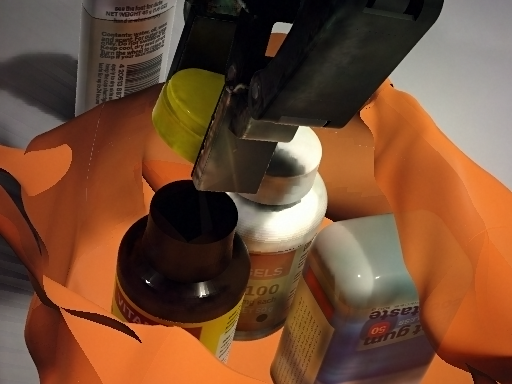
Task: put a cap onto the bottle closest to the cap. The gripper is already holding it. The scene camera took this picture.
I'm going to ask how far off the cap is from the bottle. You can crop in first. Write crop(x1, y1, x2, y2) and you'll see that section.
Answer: crop(110, 50, 340, 280)
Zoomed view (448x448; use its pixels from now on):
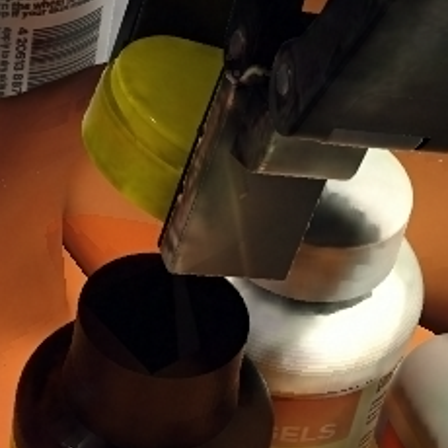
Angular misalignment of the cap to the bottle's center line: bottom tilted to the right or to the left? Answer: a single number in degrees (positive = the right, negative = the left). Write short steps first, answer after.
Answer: Bottom at (189, 169)
10 mm back along its center line: (214, 123)
If it were straight, that would be at (198, 125)
The difference has a component of 16.1 px to the right
At about 5.99 px/mm, that's 16.1 / 5.99 = 2.7 mm
Its back end leans asin(2.7 / 10) = 16° that way, so its bottom points to the left
=> -16
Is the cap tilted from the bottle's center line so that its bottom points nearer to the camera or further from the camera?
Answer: Nearer
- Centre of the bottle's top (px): (164, 313)
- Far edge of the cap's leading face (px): (194, 111)
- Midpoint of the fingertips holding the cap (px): (186, 188)
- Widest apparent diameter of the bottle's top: 173 px
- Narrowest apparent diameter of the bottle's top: 124 px
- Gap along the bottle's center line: 35.2 mm
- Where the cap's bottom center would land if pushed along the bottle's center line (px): (162, 310)
